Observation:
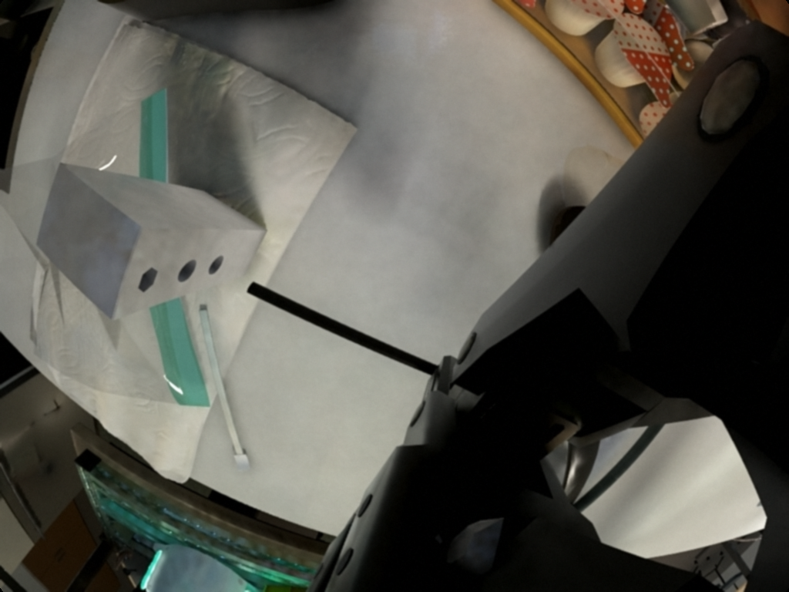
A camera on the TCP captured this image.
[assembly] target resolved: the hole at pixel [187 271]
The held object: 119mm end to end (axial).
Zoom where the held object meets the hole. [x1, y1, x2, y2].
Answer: [130, 150, 330, 350]
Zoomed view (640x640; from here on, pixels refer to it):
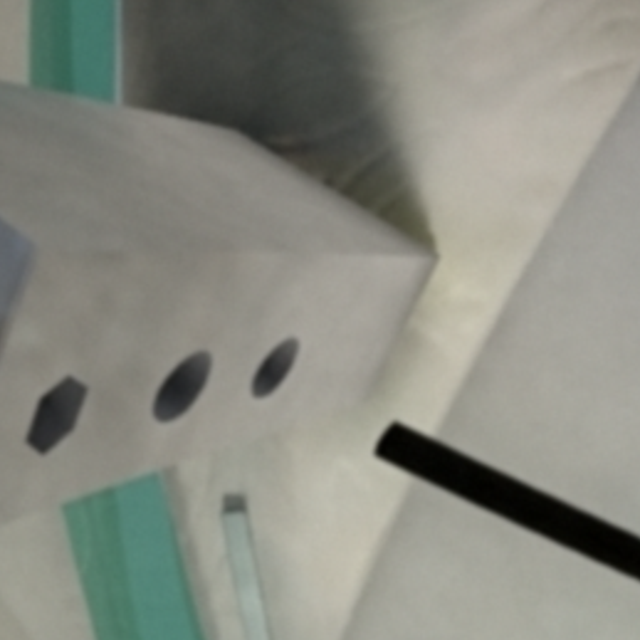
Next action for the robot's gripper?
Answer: Swing the held object's tail end 6° toward the bottom of the picture, pivoting on its leading end. Shift the held object 6.6 mm toward the bottom of the picture and 3.0 mm further from the camera. Then push it straight in.
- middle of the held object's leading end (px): (385, 438)
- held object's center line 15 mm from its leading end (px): (529, 508)
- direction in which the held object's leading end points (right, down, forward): [-0.89, -0.42, -0.15]
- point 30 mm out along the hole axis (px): (426, 548)
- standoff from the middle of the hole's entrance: 21.9 mm
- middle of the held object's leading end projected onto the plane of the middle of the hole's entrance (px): (207, 322)
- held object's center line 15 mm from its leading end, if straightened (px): (521, 523)
